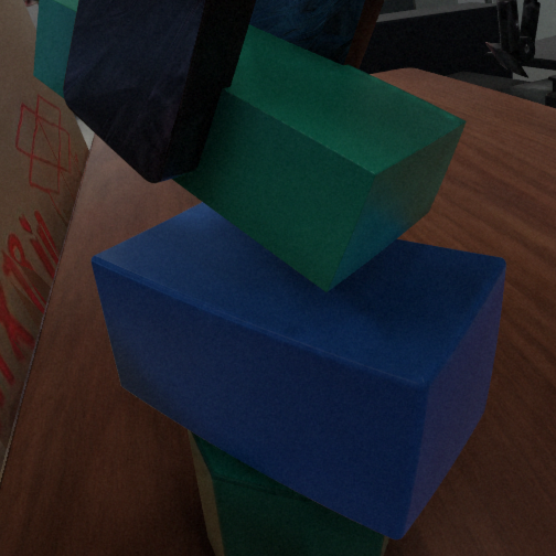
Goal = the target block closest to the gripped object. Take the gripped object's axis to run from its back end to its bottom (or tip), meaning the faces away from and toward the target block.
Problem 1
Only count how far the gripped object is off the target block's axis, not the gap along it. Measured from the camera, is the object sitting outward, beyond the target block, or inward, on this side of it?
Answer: Outward
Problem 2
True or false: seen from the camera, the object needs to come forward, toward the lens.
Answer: True
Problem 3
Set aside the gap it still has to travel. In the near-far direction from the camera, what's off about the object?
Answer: It's too far from the camera.
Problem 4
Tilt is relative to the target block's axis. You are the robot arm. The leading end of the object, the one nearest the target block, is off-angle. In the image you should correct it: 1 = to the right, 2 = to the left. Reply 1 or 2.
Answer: 1
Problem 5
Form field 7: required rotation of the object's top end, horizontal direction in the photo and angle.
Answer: Left, 20°
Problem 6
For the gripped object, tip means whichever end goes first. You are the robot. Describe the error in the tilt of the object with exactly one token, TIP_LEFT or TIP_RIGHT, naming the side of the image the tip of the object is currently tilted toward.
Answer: TIP_LEFT
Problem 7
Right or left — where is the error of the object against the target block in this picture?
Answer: Left
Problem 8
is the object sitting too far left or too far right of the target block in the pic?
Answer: too far left
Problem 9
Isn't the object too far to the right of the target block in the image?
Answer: No
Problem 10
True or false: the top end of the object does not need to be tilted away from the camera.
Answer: False
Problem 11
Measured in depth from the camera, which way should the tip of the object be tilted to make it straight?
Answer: Toward the camera
